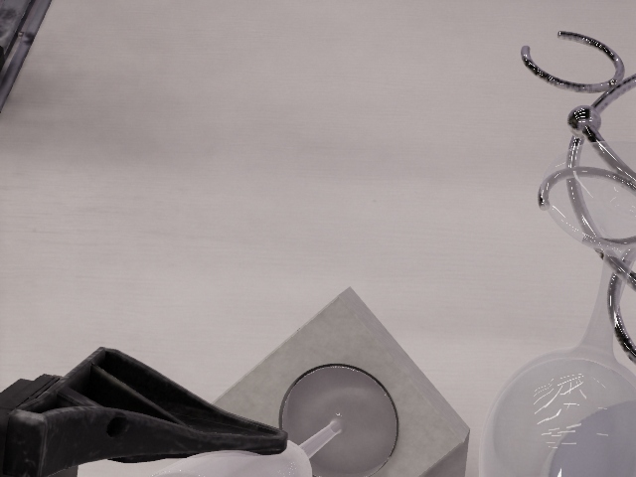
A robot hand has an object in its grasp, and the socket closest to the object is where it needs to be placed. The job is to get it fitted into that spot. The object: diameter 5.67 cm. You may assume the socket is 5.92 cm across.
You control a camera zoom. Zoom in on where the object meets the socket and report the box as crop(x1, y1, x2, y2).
crop(210, 227, 460, 477)
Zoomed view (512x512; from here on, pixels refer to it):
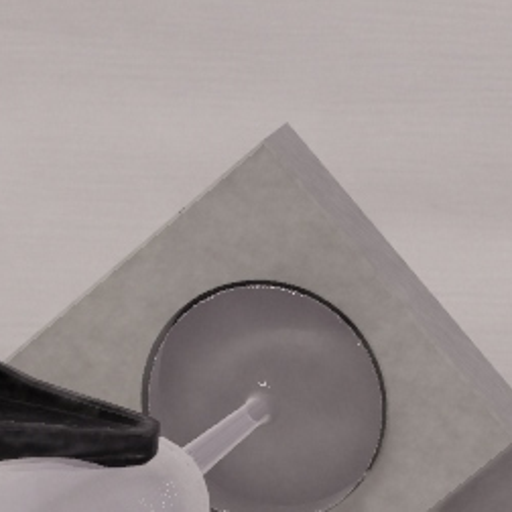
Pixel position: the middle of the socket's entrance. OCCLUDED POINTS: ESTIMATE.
[262, 403]
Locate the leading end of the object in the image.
[265, 404]
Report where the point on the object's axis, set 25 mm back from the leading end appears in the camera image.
[236, 426]
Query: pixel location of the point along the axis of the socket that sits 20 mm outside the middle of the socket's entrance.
[245, 423]
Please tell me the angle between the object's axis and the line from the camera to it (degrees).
19
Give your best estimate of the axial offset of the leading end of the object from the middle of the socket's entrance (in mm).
3
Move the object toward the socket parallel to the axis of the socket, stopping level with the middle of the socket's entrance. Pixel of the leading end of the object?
[267, 400]
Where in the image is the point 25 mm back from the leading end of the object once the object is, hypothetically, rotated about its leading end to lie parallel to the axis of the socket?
[243, 429]
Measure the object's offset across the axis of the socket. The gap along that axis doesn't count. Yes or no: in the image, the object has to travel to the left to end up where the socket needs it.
Yes
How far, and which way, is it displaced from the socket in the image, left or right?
1 mm right
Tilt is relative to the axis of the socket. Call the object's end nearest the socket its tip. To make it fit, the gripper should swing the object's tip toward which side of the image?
Left
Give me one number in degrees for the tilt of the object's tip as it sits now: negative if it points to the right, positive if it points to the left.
-4°
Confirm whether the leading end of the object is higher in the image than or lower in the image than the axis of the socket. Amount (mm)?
1 mm higher
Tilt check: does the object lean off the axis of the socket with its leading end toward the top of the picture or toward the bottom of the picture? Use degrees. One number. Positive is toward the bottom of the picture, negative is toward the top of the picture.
1
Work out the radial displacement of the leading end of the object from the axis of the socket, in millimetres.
1
